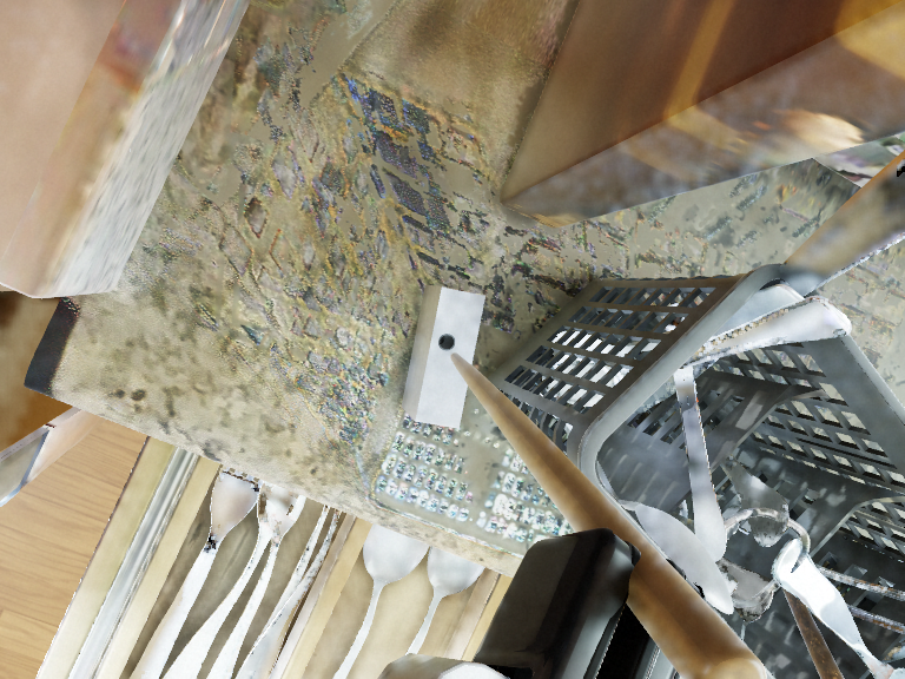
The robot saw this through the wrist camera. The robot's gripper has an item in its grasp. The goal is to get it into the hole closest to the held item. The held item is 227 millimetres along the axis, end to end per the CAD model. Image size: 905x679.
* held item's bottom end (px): (454, 356)
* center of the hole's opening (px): (446, 342)
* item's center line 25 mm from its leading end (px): (464, 367)
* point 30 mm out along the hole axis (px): (462, 348)
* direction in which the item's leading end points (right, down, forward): [-0.13, -0.14, 0.98]
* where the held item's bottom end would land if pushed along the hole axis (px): (440, 349)
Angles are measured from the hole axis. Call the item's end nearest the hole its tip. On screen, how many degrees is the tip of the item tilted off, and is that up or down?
3°, up
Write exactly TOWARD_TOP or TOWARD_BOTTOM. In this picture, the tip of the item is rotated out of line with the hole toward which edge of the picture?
TOWARD_TOP
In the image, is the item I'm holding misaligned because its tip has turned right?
Yes
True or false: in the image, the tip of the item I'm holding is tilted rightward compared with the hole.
True
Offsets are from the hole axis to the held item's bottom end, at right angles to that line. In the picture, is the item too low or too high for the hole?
It's too low in the picture.
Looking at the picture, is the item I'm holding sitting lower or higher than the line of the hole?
lower
